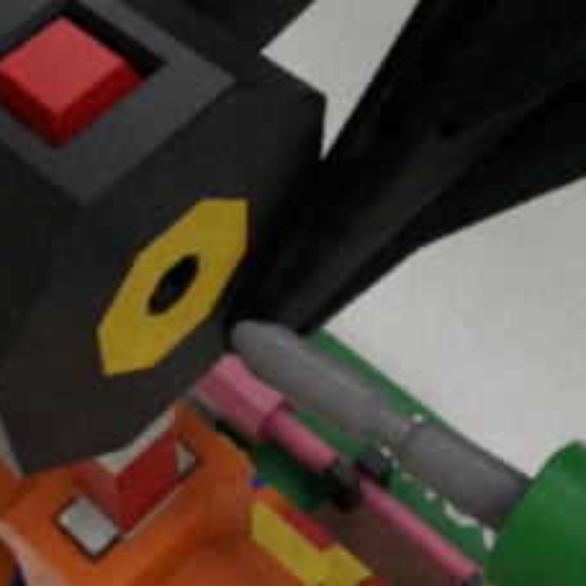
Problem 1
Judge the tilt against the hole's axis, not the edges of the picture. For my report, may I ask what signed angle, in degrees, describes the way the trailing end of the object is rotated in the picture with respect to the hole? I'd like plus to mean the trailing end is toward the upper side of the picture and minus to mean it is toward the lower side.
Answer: +5°
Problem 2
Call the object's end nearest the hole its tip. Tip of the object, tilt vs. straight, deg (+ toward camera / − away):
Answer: -4°
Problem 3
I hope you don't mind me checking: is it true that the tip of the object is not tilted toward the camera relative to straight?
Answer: Yes
